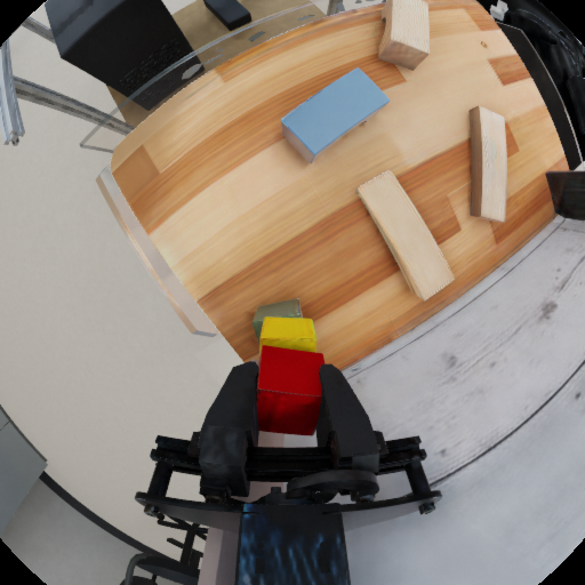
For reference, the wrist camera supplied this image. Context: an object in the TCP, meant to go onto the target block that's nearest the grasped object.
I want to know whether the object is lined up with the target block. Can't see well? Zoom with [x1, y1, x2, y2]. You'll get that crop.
[220, 310, 340, 430]
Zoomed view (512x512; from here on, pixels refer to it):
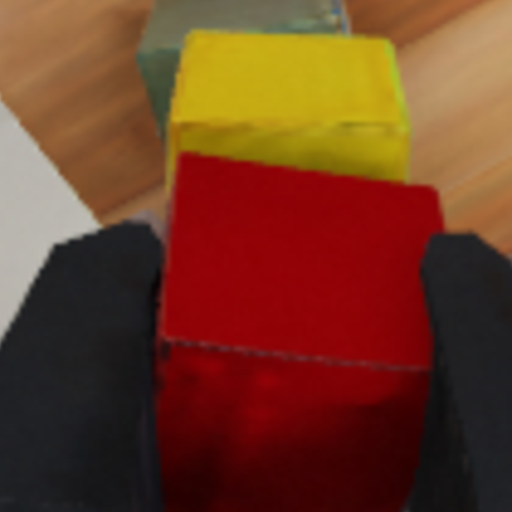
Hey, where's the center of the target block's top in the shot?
[286, 230]
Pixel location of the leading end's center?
[286, 260]
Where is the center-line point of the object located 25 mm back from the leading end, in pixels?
[288, 423]
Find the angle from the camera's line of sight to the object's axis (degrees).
42°
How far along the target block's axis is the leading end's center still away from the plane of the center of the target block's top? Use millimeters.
6.1 mm
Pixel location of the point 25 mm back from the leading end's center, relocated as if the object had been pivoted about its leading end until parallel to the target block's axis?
[286, 399]
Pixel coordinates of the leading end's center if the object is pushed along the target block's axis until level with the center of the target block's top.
[286, 233]
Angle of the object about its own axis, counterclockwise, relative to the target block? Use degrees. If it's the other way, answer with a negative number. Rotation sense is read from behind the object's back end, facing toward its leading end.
-8
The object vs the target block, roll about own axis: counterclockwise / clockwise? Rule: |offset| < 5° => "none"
clockwise
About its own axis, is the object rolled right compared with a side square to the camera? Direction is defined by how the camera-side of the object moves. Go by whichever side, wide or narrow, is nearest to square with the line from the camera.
yes
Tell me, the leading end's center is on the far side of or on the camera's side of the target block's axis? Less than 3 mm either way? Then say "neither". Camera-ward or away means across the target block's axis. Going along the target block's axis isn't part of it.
neither
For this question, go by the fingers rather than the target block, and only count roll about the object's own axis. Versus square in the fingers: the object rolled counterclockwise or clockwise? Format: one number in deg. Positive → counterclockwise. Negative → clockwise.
-10
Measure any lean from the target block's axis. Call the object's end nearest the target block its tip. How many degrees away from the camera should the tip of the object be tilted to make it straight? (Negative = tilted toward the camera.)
8°
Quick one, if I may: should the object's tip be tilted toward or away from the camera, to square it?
Away
